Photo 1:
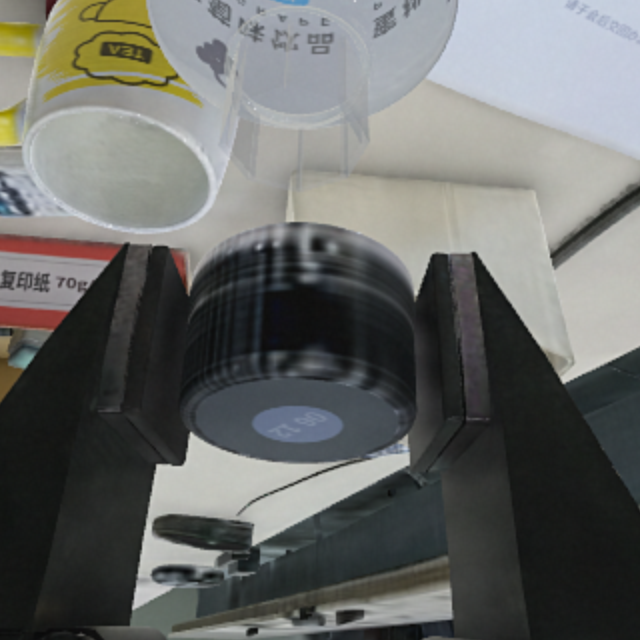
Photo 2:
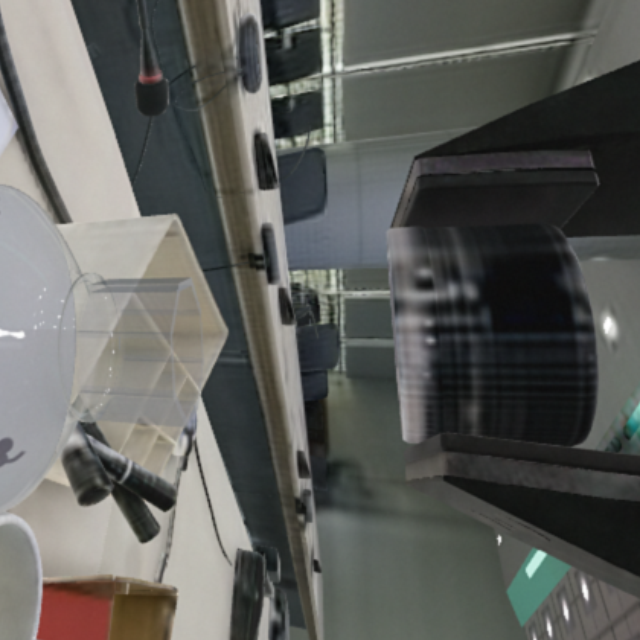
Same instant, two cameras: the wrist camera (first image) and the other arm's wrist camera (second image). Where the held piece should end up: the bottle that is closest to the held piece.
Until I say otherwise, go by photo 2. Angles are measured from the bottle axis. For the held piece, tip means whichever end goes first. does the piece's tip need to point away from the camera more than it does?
no
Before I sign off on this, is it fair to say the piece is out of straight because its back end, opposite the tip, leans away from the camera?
No
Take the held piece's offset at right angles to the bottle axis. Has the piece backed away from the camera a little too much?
No
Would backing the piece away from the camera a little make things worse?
No
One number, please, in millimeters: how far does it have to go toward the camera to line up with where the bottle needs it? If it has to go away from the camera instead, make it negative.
-2.2 mm
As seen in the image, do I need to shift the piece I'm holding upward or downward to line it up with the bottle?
downward
